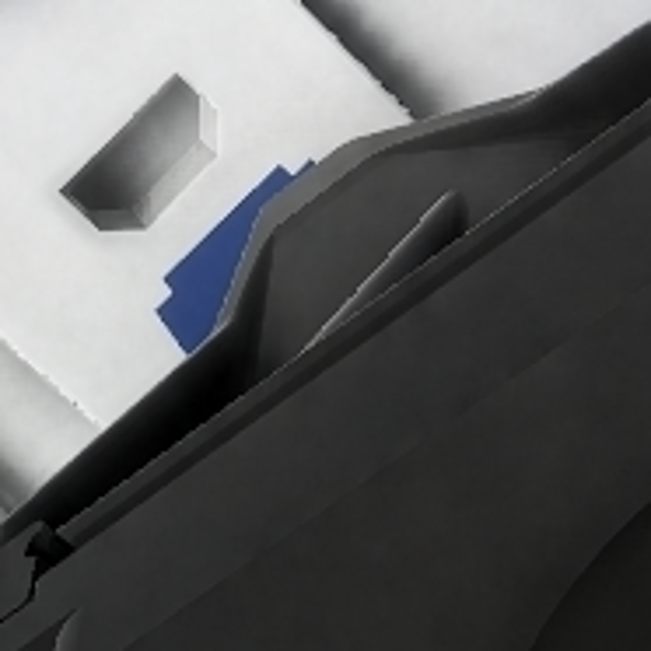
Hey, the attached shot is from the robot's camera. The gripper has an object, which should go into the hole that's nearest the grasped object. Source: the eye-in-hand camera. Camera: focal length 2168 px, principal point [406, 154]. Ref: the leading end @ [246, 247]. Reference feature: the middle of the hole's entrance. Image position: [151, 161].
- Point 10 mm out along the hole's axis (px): [166, 178]
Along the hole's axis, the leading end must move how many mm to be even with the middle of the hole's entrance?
Can't tell exactly from nearly end-on: roughly 9 to 34 mm. A look from the side would help.
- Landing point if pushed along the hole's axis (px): [203, 203]
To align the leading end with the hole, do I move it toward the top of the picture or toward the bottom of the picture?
Up
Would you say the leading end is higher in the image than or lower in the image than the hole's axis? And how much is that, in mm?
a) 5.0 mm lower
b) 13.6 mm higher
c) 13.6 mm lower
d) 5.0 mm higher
a
